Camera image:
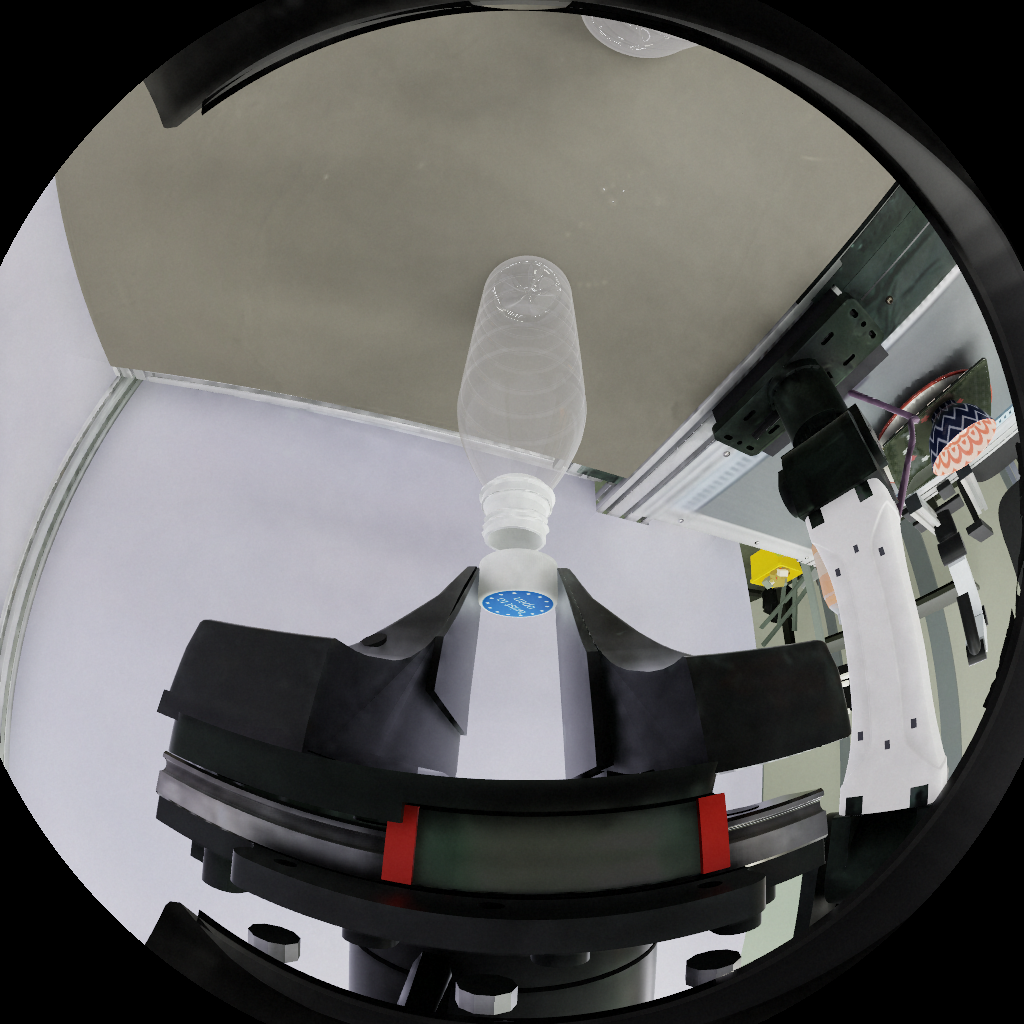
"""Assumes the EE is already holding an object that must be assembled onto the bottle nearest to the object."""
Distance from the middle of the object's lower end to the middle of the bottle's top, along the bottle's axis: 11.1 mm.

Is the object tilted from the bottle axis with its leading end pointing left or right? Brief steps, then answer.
Leading end at (518, 567)
10 mm back along its center line: (517, 591)
If it were straight, that would be at (517, 592)
The difference has a component of 0.8 px right
At about 2.66 px/mm, that's 0.8 / 2.66 = 0.3 mm
Its back end leans asin(0.3 / 10) = 2° that way, so its leading end points left
Answer: Left

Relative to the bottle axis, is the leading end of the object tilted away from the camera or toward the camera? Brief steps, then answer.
Leading end at (518, 567)
10 mm back along its center line: (517, 591)
If it were straight, that would be at (517, 592)
The difference has a component of 0.7 px toward the camera
At about 0.87 px/mm, that's 0.7 / 0.87 = 0.8 mm
Its back end leans asin(0.8 / 10) = 5° that way, so its leading end points away from the camera
Answer: Away
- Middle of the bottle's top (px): (514, 541)
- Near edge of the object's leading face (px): (519, 548)
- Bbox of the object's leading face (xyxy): [479, 548, 557, 584]
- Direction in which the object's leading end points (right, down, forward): [0.03, -0.81, 0.58]
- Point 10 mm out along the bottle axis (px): (513, 564)
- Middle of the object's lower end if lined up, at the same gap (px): (513, 567)
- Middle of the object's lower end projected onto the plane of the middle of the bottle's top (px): (519, 542)
